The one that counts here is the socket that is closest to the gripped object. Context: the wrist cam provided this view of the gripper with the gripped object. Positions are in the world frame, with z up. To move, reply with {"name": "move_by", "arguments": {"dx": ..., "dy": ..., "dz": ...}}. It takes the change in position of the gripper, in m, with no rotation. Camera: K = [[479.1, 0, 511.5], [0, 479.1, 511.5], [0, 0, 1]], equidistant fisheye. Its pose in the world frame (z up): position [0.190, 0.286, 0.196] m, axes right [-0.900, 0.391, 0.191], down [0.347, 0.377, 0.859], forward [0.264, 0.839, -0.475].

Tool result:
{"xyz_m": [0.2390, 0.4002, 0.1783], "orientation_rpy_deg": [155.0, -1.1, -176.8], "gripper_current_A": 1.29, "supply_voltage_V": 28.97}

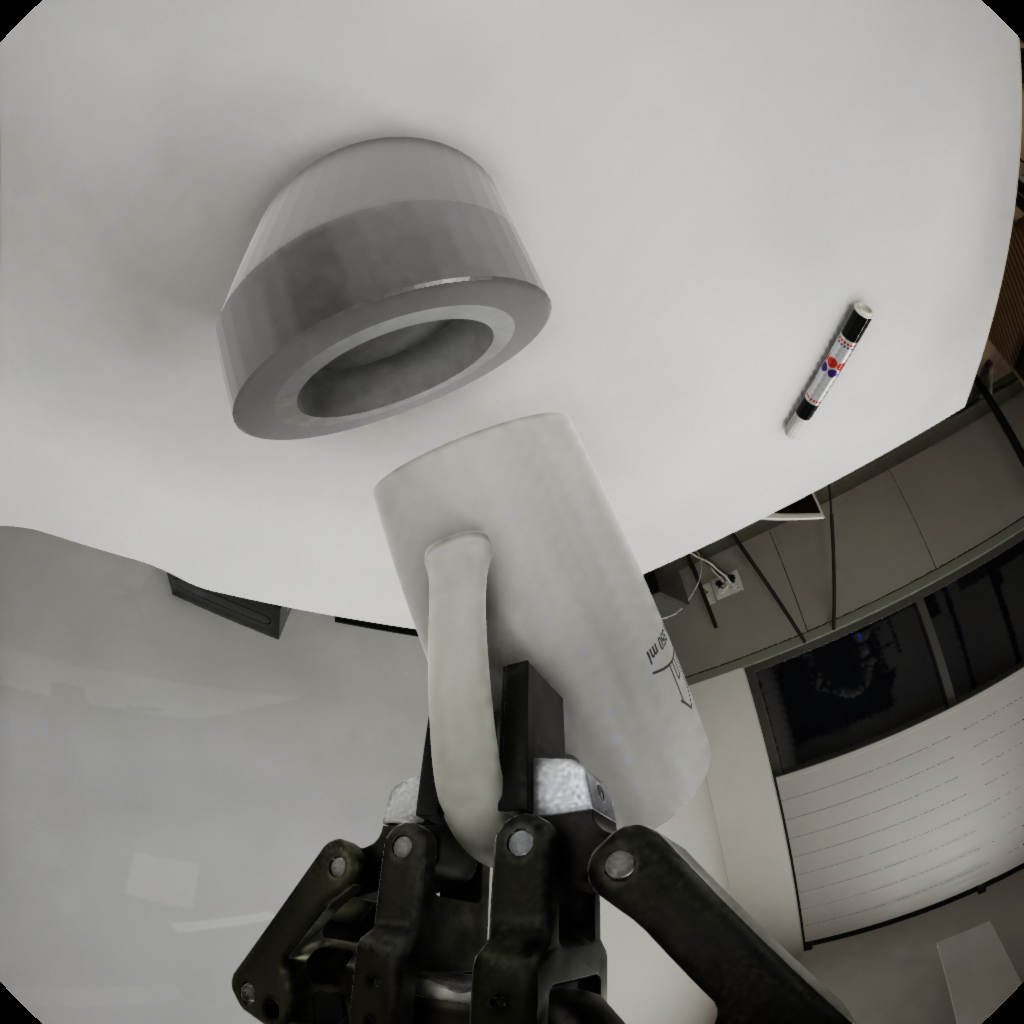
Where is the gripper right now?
[0.2390, 0.4002, 0.1783]
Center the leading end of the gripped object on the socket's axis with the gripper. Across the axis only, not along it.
{"name": "move_by", "arguments": {"dx": 0.0141, "dy": -0.0010, "dz": 0.0006}}
